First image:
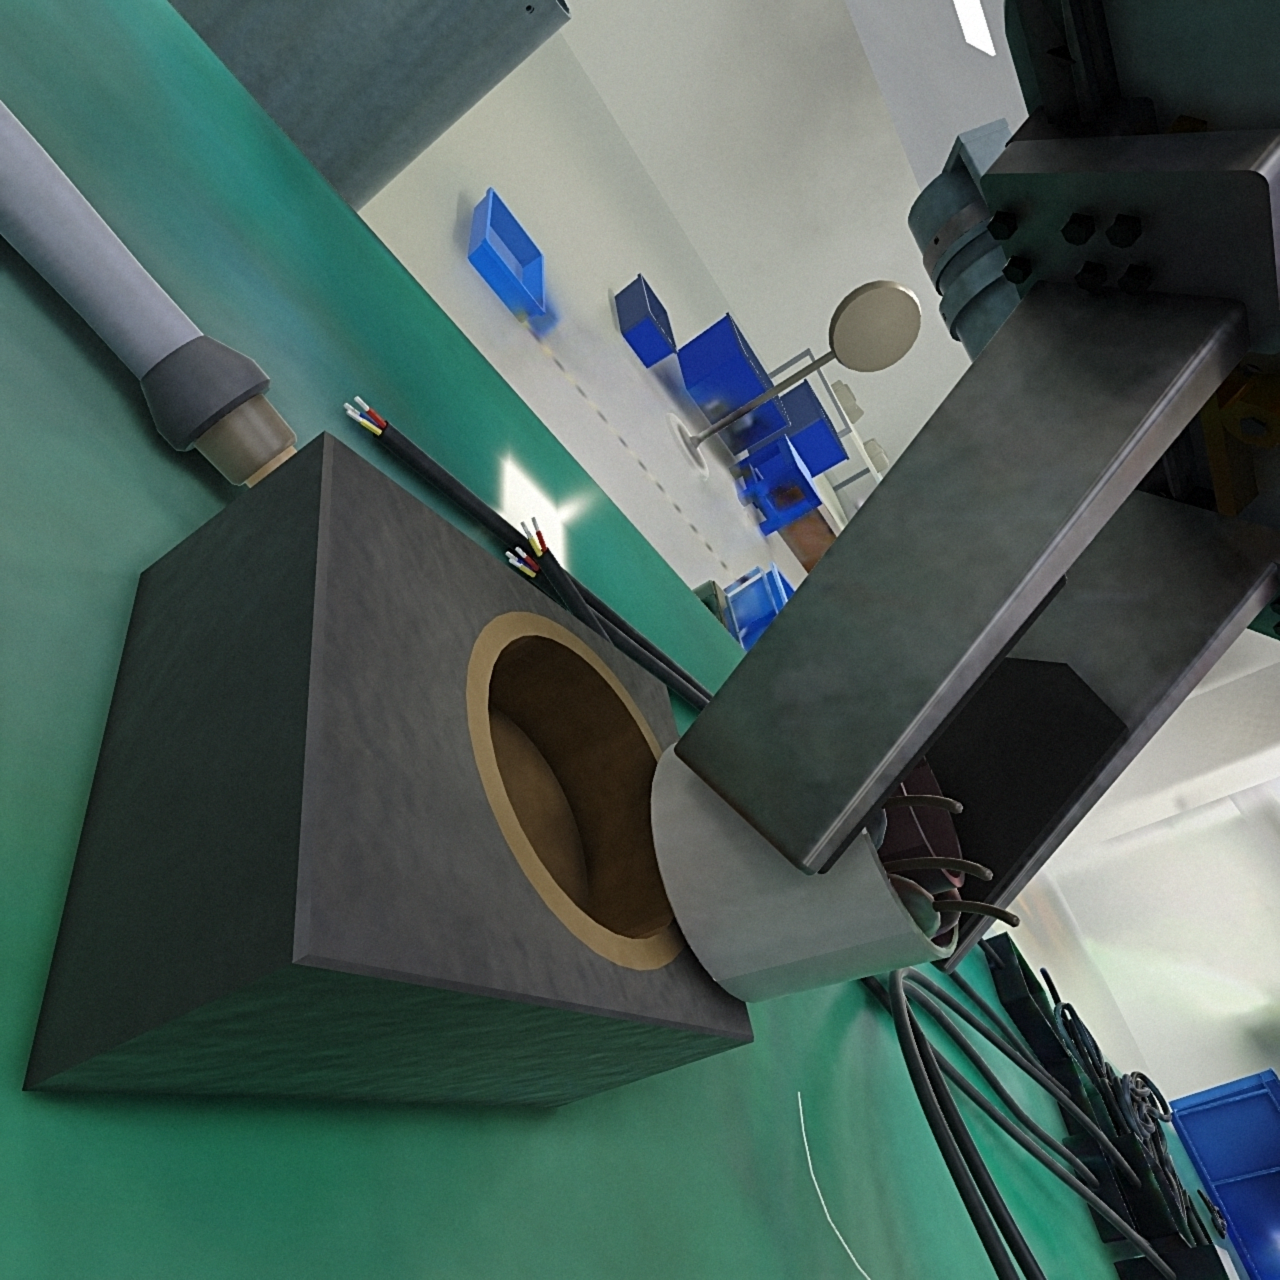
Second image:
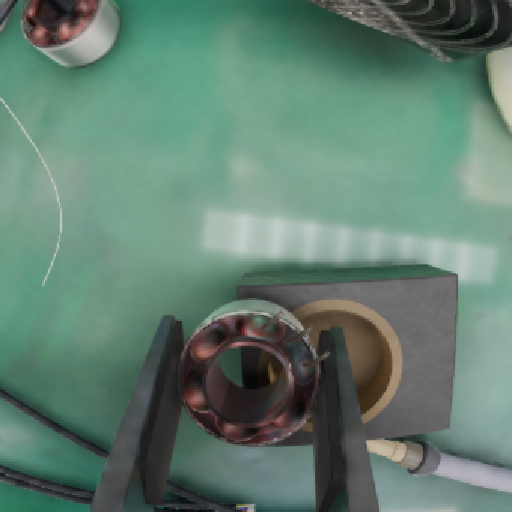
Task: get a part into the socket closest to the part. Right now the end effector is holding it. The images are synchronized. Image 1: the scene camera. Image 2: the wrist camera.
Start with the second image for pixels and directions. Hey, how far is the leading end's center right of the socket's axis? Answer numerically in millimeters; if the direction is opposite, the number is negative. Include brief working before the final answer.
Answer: Leading end at (251, 357), socket at (331, 370)
Gap along the axis ≈ 3.7 mm
Pushed straight in, it lands at (252, 354)
Its miss has a component of 77.2 px left
Scale that way ≈ 2.57 px/mm
Offset = 77.2 / 2.57 = 30.0 mm
=> -30.0

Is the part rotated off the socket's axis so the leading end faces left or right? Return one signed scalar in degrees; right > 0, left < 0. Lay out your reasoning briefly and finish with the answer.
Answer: Leading end at (251, 357)
30 mm back along its center line: (248, 379)
If it were straight, that would be at (246, 387)
The difference has a component of 3.2 px right
At about 3.2 px/mm, that's 3.2 / 3.2 = 1.0 mm
Its rear end leans asin(1.0 / 30) = 2° that way, so its leading end points left
=> -2

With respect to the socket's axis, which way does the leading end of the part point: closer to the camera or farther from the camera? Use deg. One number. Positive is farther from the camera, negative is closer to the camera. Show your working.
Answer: If it were straight, the part would be seen about 19° from end-on
It's seen about 14° from end-on
Its rear end leans 19 - 14 = 5° closer to the camera, so its leading end points farther from the camera
=> 5

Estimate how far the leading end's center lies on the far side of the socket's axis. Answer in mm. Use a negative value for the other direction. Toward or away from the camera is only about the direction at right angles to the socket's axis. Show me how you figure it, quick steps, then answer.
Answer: The second image: leading end at (251, 357), socket at (331, 370)
The first image: leading end at (722, 865), socket at (595, 777)
Let g be the gap along the axis, d the offset away from the second image's camera, and s the offset to the right in the second image
s ≈ -30.1 mm
In the second image it looks -14.4 mm out along the axis: 0.37 g + 0.9 d + 0.22 s = -14.4
In the first image it looks 13.2 mm out along the axis: 0.89 g + 0.21 d - 0.4 s = 13.2
Solving: g = 3.7 mm, d = -10.2 mm
=> -10.2
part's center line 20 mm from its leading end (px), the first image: (827, 830)
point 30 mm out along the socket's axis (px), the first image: (765, 693)
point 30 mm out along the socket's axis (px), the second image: (342, 401)
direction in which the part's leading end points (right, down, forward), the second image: [-0.04, 0.08, 1.00]
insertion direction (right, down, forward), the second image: [-0.02, -0.02, 1.00]
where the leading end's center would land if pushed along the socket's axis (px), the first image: (703, 872)
